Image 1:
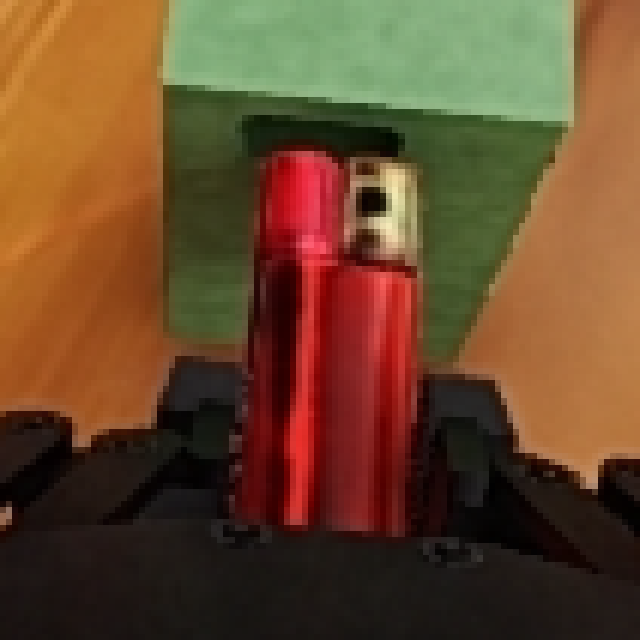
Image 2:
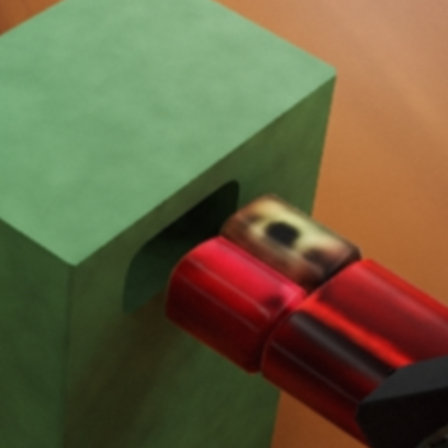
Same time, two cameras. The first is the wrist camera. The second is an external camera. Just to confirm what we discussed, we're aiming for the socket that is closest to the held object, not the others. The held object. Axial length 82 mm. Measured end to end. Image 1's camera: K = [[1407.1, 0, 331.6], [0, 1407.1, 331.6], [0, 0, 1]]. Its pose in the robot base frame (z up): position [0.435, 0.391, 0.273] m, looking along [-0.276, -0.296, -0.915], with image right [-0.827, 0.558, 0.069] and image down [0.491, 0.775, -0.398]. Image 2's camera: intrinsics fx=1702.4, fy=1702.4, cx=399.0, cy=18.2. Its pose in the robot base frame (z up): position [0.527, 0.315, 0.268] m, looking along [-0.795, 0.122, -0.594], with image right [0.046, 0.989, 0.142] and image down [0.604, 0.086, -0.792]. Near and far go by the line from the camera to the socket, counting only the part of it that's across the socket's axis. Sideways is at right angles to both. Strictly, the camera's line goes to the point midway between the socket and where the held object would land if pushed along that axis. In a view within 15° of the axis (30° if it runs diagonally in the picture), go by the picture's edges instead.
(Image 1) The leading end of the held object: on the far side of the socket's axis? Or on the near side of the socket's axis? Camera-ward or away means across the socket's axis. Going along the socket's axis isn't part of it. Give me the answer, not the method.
far side

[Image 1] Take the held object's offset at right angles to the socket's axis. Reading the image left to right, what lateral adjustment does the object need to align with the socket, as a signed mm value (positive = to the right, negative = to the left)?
-3.4 mm

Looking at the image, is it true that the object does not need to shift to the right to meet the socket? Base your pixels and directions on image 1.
Yes
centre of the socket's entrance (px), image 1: [318, 143]
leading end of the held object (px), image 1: [343, 166]
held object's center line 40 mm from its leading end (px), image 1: [322, 456]
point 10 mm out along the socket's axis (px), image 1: [314, 210]
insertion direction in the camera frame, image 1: [0.05, -0.91, 0.40]
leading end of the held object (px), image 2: [213, 248]
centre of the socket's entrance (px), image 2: [182, 244]
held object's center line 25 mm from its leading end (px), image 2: [372, 349]
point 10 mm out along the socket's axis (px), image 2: [245, 284]
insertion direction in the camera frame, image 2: [-0.82, -0.43, 0.38]
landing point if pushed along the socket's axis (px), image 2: [199, 239]
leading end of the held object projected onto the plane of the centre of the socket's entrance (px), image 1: [344, 152]

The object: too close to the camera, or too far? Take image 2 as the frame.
Too far

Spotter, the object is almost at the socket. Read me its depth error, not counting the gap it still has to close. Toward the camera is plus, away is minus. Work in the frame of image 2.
-3.5 mm
